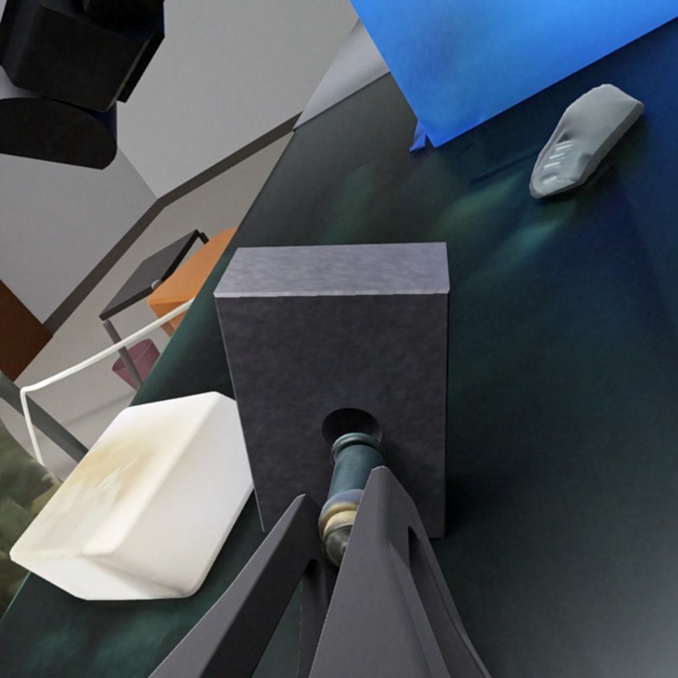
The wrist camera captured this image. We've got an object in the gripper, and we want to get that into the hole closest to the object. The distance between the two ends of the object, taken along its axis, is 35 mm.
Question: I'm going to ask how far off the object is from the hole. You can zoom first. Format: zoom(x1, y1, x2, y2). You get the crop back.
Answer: zoom(190, 370, 440, 620)
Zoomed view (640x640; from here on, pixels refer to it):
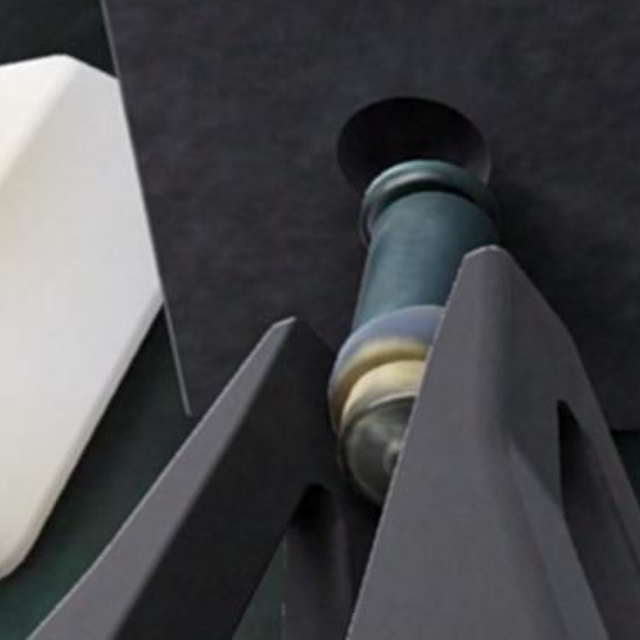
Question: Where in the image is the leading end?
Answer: [431, 213]
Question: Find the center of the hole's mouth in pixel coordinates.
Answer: [413, 157]
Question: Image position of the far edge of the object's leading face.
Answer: [424, 267]
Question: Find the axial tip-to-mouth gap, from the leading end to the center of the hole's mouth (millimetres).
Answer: 3.5 mm
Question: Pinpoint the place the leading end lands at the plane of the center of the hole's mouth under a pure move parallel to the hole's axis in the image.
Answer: [433, 190]
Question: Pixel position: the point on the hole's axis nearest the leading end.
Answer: [410, 180]
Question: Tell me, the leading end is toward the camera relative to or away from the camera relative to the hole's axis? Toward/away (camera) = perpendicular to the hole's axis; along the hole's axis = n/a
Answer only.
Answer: away
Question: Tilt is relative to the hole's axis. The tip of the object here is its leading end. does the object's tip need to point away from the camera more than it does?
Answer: no
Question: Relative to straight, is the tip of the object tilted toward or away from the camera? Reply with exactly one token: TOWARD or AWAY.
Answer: AWAY
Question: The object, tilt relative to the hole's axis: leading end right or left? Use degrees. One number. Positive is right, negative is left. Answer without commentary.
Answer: 0.0
